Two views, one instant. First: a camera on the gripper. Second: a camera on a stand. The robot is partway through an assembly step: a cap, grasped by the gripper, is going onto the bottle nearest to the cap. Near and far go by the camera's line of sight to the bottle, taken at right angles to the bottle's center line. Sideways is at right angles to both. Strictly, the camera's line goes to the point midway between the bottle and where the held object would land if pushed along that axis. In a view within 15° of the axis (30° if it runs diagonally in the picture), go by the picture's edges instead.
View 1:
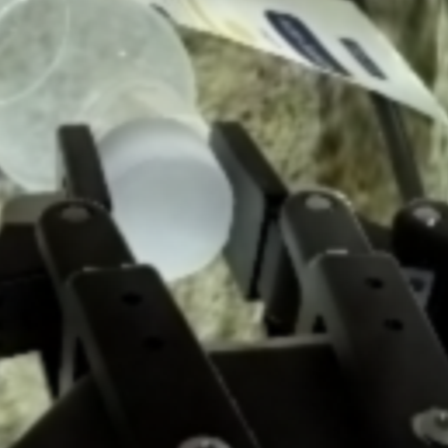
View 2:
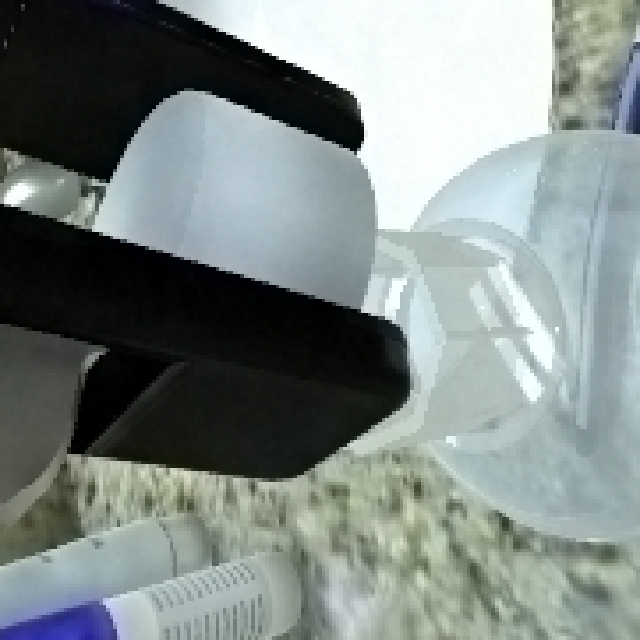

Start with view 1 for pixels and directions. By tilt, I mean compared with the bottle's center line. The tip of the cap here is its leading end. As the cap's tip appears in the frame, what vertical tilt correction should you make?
Tip tilted down

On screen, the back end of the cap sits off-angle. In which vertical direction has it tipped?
Down

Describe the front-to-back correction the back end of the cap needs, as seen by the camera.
Leaning away from the camera

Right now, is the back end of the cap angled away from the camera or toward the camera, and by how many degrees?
Toward the camera, 11 degrees

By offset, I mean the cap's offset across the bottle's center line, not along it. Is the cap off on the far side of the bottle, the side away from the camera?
No

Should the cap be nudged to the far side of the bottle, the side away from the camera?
Yes

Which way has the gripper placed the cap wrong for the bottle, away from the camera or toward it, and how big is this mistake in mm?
Toward the camera, 6 mm.

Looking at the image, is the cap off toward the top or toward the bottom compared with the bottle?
It's off toward the bottom of the image.
